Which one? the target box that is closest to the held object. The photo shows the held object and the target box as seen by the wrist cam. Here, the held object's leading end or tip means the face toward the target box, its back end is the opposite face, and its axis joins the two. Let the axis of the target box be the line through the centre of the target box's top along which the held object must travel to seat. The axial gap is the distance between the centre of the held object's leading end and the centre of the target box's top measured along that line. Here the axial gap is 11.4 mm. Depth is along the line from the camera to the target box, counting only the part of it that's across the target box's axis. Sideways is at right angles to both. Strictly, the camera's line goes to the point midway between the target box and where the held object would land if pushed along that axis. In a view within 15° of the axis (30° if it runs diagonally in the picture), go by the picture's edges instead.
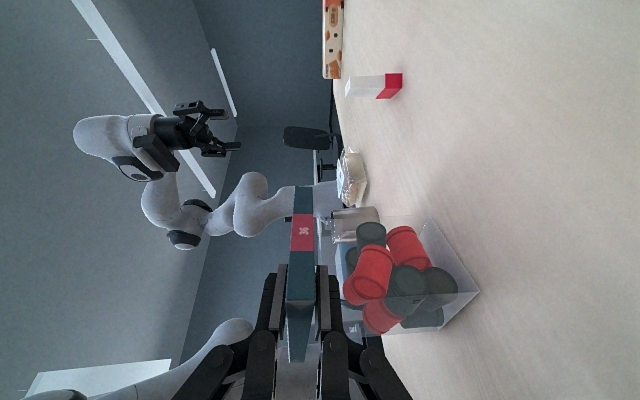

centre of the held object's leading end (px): (308, 280)
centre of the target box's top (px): (320, 279)
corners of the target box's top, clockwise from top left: (317, 218), (324, 302), (323, 341), (317, 266)
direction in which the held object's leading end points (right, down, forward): [0.99, 0.04, 0.09]
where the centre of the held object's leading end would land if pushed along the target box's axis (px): (320, 279)

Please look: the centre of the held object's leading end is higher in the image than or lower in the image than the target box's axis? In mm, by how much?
lower, 0.5 mm

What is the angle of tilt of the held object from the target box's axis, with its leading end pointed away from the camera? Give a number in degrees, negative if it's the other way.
4

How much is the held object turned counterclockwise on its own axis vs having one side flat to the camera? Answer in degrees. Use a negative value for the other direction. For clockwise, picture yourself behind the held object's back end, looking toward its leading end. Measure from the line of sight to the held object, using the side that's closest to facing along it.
27

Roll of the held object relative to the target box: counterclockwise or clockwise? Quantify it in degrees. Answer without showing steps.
clockwise, 2°
